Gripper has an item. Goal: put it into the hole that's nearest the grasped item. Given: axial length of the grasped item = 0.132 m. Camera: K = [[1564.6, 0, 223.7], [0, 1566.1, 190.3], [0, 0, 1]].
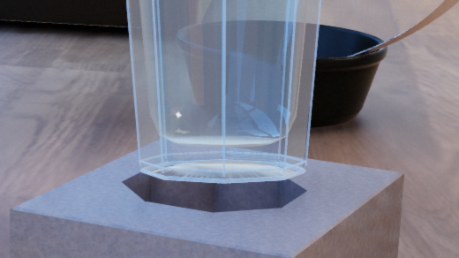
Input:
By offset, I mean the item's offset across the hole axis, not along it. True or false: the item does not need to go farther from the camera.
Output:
True
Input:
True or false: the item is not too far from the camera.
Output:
False
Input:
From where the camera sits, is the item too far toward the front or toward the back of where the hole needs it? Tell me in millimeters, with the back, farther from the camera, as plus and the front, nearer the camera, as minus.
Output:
+3.5 mm
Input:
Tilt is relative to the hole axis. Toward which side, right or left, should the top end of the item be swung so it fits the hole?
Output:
right
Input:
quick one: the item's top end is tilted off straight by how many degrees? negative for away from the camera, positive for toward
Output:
-7°
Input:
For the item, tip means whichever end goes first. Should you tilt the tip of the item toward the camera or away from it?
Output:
away
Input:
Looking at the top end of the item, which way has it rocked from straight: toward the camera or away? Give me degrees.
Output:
Away from the camera, 7°
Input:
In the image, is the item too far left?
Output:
No
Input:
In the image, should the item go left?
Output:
Yes
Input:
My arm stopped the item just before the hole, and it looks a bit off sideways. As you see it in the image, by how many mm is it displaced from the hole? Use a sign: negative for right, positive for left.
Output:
-3.0 mm
